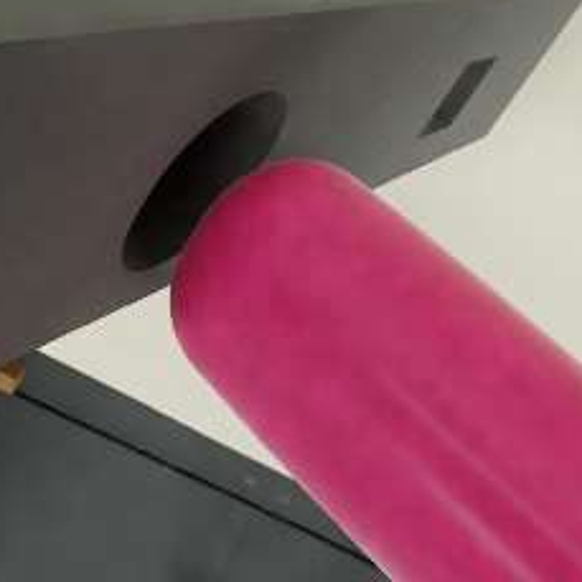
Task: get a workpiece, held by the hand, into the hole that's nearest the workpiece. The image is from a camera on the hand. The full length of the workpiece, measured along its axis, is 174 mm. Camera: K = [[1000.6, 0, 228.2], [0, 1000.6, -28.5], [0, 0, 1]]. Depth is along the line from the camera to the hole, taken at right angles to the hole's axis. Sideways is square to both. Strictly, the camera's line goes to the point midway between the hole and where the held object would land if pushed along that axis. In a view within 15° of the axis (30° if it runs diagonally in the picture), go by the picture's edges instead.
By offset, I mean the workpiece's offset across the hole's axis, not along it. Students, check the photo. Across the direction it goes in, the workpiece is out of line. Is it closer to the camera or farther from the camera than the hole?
Closer
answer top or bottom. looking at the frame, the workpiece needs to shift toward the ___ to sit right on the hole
top
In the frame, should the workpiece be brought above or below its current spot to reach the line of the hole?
Above
